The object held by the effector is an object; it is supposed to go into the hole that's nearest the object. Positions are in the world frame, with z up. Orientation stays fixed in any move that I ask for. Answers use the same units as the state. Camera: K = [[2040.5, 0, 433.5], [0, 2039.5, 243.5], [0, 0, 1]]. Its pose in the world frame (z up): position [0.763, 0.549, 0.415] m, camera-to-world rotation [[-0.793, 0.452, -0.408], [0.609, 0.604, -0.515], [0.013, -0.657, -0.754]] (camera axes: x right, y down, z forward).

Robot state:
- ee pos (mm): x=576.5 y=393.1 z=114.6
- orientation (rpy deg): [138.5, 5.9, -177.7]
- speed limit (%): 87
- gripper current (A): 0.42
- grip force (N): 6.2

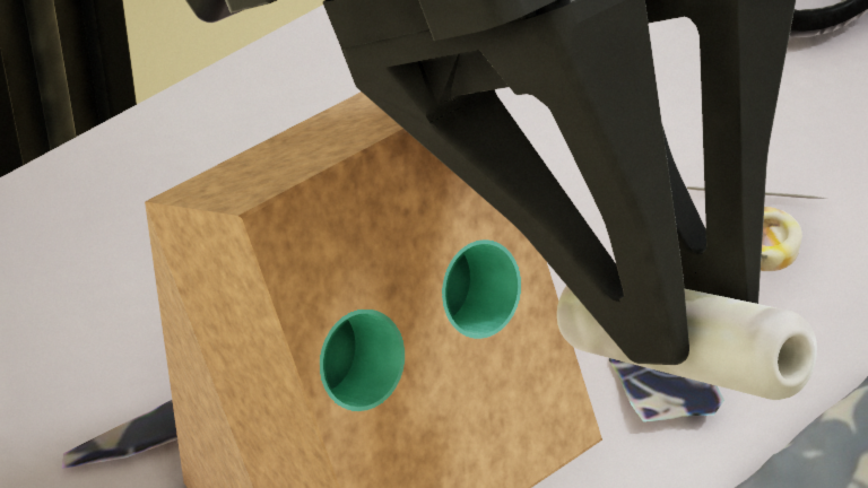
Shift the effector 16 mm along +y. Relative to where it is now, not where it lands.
x=0.0 y=16.0 z=0.0
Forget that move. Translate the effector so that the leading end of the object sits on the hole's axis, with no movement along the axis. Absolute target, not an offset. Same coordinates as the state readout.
x=579.9 y=391.7 z=117.3
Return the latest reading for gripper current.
0.42 A
